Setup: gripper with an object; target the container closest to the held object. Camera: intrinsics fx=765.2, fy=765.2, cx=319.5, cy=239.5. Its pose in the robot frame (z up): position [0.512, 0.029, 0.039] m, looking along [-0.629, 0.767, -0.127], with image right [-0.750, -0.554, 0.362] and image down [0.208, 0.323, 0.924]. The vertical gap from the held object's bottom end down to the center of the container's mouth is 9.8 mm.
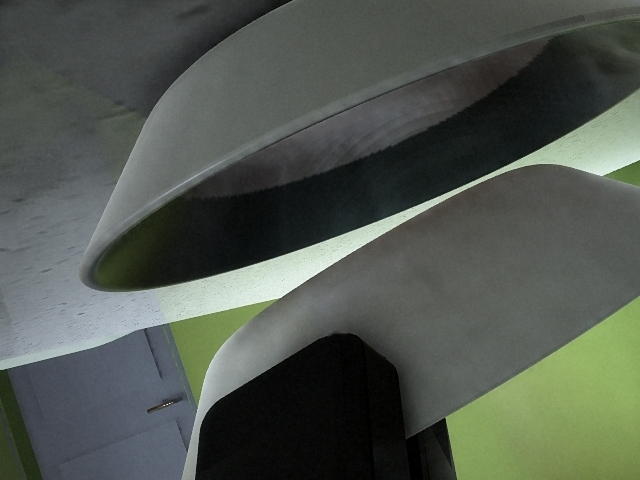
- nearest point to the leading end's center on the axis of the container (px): [410, 238]
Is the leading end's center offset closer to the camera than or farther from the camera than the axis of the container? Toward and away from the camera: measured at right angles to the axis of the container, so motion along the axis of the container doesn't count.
farther
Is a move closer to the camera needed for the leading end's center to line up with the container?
yes
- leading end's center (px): [373, 256]
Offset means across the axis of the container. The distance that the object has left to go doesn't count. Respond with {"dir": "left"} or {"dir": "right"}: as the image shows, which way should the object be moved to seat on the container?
{"dir": "right"}
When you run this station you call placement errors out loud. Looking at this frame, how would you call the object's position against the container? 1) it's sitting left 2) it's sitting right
1
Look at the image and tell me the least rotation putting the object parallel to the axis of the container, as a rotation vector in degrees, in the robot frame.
[-6, 6, 0]
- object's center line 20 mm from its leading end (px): [441, 371]
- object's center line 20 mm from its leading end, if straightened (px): [423, 379]
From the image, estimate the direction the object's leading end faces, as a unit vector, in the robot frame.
[0.11, 0.10, -0.99]
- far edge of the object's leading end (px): [381, 265]
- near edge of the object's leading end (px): [361, 241]
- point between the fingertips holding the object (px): [324, 399]
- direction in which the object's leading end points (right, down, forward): [-0.50, -0.86, 0.13]
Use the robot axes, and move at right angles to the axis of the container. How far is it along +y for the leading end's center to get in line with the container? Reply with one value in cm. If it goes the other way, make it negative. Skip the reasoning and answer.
-0.77
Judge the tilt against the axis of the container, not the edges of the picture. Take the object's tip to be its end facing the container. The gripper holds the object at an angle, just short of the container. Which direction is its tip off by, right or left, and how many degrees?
Left, 9 degrees
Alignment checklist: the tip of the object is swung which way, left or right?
left
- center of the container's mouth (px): [385, 178]
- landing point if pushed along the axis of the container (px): [350, 198]
